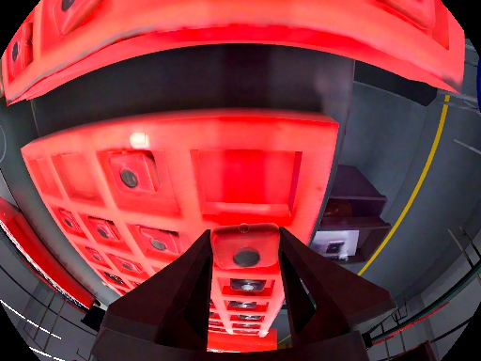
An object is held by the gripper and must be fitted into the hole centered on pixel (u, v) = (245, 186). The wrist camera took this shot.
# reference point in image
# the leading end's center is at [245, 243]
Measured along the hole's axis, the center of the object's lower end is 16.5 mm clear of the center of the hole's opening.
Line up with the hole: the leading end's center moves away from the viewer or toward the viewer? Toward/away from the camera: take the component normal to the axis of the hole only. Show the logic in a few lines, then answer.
Leading end at [245, 243], hole at [245, 186]
Gap along the axis ≈ 16.5 mm
Pushed straight in, it lands at [246, 224]
Its miss has a component of 37.7 px away from the viewer
Scale that way ≈ 1.18 px/mm
Offset = 37.7 / 1.18 = 31.9 mm
=> toward
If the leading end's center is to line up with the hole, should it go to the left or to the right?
left
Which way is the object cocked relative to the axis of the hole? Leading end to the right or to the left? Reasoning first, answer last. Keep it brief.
Leading end at [245, 243]
10 mm back along its center line: [246, 255]
If it were straight, that would be at [244, 256]
The difference has a component of 1.5 px to the right
At about 1.68 px/mm, that's 1.5 / 1.68 = 0.9 mm
Its tail end leans asin(0.9 / 10) = 5° that way, so its leading end points to the left
=> left
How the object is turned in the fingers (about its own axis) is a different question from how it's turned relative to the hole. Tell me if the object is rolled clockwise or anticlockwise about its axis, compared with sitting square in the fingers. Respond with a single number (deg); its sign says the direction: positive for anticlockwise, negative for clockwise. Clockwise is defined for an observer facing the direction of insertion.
3
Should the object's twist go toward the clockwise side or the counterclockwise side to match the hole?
clockwise
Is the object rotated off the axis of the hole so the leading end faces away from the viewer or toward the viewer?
away
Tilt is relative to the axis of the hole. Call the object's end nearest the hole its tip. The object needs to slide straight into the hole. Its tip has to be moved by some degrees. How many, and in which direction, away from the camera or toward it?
6 degrees, toward the camera.
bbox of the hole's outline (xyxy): [189, 149, 302, 217]
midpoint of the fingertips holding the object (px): [245, 236]
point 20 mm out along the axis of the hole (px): [243, 209]
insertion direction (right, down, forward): [0.08, -0.54, 0.84]
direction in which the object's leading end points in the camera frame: [-0.02, -0.45, 0.89]
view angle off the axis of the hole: 35 deg
